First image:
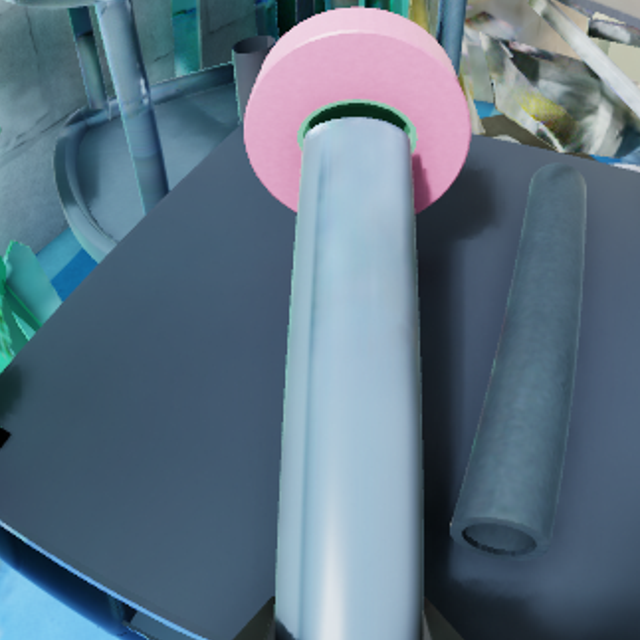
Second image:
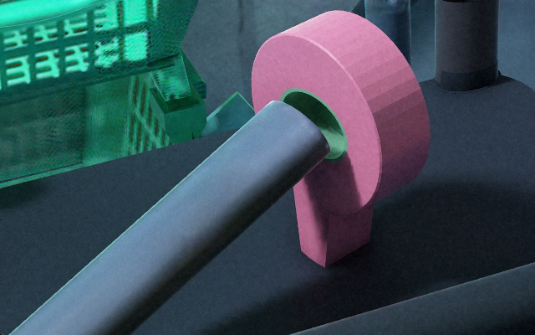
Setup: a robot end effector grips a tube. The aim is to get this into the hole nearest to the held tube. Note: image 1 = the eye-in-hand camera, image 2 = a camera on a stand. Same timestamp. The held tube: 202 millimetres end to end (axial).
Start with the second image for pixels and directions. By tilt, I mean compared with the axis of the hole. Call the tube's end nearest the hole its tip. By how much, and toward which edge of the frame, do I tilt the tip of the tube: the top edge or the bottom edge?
14° toward the bottom edge
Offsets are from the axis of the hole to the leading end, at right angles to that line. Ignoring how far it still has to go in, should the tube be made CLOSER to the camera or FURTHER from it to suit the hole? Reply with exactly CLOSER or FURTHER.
FURTHER
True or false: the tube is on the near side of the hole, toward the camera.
True
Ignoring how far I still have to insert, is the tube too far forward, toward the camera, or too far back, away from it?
It's too far forward.
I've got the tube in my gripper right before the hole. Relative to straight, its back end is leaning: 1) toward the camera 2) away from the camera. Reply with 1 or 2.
2
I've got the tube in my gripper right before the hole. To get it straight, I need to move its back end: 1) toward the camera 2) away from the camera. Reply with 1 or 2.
1
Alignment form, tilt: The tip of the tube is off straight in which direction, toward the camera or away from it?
The tip is off straight by 12° toward the camera.
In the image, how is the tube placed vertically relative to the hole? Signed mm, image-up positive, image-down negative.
+1.5 mm
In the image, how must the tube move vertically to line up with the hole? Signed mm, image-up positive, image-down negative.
-1.5 mm
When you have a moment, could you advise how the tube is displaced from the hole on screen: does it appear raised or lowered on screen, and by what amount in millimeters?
Raised, 1.5 mm
